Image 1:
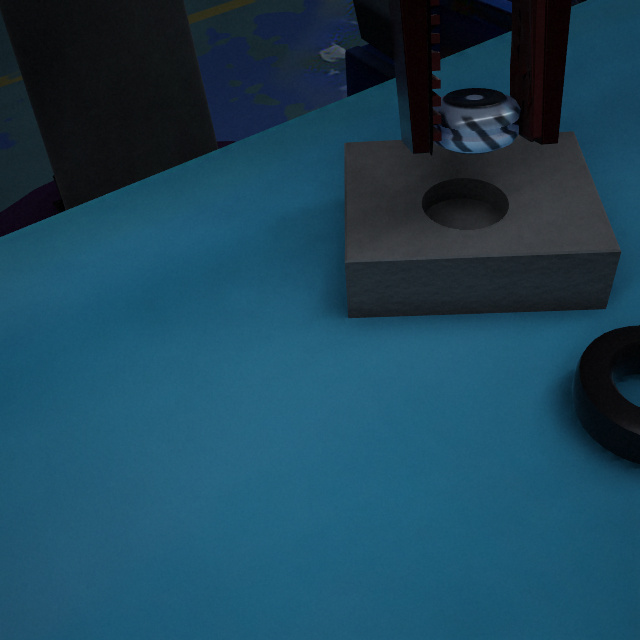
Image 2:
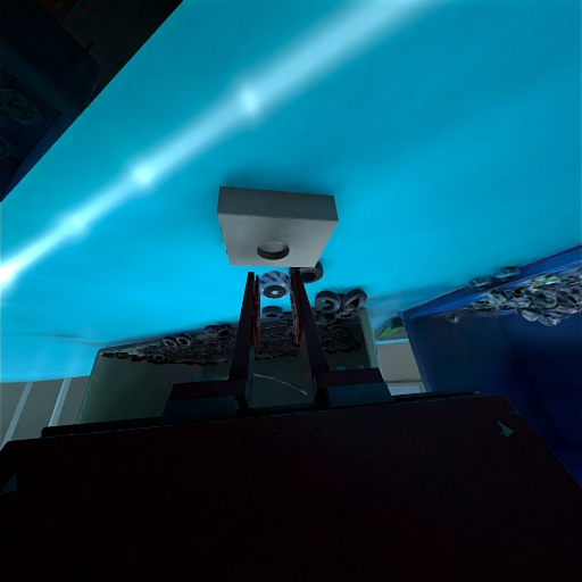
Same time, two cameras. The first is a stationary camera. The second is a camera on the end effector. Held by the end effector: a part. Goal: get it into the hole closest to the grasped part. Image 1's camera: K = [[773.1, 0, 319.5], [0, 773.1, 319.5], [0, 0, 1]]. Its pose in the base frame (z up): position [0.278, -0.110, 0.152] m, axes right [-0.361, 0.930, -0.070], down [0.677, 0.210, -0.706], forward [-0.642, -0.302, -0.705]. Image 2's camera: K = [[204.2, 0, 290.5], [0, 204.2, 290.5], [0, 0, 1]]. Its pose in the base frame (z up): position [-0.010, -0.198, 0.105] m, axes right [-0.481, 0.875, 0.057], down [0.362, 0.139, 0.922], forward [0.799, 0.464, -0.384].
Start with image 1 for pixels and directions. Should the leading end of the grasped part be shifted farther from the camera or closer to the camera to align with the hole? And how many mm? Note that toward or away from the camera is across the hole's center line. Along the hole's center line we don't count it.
farther, 2.4 mm

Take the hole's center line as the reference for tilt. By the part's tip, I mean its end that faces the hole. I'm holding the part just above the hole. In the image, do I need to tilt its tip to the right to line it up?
No

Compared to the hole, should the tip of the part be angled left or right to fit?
Left.

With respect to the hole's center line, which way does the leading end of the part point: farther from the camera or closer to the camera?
closer

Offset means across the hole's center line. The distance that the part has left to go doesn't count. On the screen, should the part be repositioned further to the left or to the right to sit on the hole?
It should be repositioned further to the left.
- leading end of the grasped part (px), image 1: (472, 143)
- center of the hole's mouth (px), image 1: (464, 203)
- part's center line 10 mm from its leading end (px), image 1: (474, 104)
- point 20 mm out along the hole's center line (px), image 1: (469, 140)
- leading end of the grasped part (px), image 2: (274, 278)
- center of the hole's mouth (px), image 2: (273, 251)
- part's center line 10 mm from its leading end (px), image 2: (274, 290)
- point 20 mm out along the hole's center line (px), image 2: (274, 276)
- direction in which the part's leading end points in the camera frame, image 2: [-0.08, -0.82, 0.56]
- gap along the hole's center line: 20.6 mm
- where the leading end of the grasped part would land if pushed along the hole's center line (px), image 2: (273, 253)
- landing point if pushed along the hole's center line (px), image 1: (467, 208)

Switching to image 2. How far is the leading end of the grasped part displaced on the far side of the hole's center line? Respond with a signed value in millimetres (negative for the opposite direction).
2.5

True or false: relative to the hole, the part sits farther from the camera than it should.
True
